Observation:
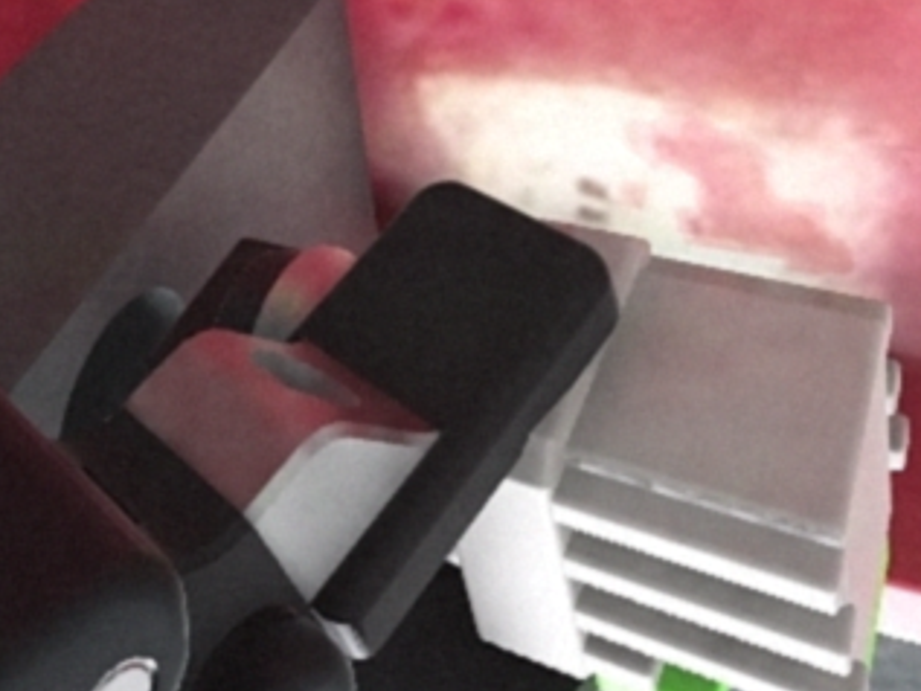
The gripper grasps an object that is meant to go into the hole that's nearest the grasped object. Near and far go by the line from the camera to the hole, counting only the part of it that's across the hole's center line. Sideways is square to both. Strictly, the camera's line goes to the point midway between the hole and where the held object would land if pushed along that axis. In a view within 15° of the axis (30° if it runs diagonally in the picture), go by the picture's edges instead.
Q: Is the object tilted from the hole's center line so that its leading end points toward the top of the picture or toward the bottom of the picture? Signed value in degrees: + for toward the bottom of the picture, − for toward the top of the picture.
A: 1
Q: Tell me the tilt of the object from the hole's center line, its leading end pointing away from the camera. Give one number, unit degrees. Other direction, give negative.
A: 7
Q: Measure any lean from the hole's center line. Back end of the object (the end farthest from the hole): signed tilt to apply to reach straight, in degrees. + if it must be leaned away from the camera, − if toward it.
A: 7°
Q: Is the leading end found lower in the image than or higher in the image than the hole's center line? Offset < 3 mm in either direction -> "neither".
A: higher
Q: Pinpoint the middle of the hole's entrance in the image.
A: (131, 409)
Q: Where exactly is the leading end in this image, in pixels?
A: (204, 327)
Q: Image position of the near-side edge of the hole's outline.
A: (70, 393)
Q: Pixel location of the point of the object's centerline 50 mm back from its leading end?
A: (626, 451)
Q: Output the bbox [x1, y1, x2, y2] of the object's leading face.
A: [137, 230, 262, 433]
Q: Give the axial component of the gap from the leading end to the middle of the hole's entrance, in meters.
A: 0.007 m
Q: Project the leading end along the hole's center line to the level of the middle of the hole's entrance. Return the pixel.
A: (152, 311)
